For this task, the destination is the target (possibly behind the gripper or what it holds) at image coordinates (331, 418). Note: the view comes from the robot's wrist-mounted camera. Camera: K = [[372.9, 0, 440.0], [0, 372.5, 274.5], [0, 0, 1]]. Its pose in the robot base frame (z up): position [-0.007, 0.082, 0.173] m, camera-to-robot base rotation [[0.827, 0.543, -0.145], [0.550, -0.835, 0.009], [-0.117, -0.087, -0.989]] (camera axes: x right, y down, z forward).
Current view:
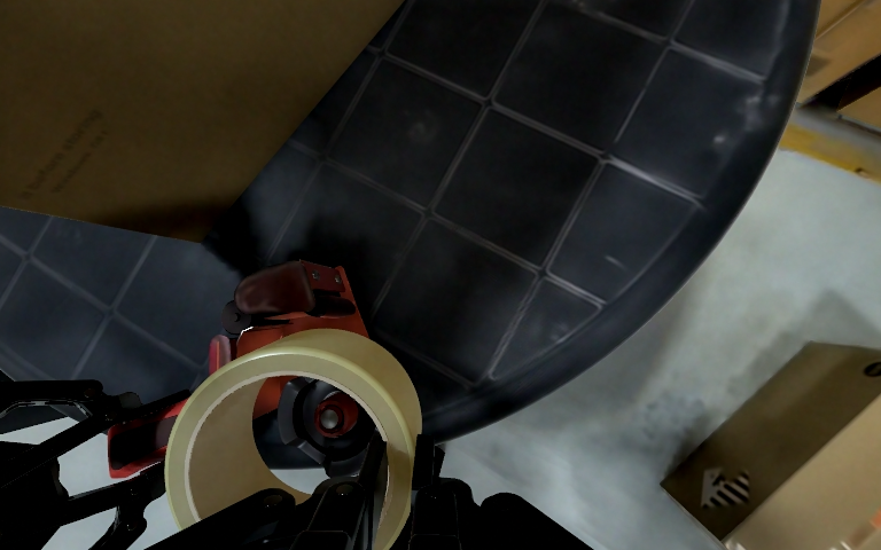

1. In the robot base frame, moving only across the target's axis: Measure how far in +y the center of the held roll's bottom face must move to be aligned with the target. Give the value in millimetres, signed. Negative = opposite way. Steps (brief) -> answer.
Move right ≈ -10.8 mm, along [0.83, 0.55, 0.00]
Move down in the image ≈ 7.6 mm, along [0.55, -0.83, 0.00]
y: -10.8 × 0.55 + 7.6 × -0.83 = -12.2 mm
So: -12.2

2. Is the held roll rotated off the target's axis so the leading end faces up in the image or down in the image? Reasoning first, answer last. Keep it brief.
Leading end at [326, 422]
30 mm back along its center line: [306, 450]
If it were straight, that would be at [298, 443]
The difference has a component of 7.3 px down in the image
At about 2.37 px/mm, that's 7.3 / 2.37 = 3.1 mm
Its tail end leans asin(3.1 / 30) = 6° that way, so its leading end points up in the image
So: up

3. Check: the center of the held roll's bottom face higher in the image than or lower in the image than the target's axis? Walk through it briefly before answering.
Leading end at [326, 422], target at [331, 418]
Gap along the axis ≈ 31.7 mm
Pushed straight on, it lands at [348, 406]
Its miss has a component of 12.9 px up in the image
Scale that way ≈ 1.71 px/mm
Offset = 12.9 / 1.71 = 7.5 mm
So: higher

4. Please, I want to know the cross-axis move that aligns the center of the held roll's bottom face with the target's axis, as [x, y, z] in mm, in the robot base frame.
[-4.8, -12.3, 0.0]

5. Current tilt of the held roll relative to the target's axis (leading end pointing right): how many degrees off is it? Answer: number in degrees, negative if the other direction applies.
-7

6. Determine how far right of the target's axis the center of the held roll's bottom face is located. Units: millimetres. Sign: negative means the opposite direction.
+10.8

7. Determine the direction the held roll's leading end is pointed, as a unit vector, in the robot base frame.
[-0.16, 0.02, -0.99]

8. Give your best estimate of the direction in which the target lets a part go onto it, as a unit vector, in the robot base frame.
[0.00, 0.00, -1.00]
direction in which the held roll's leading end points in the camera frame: [-0.01, -0.01, 1.00]
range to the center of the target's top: 24.9 cm
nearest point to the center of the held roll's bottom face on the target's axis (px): [306, 436]
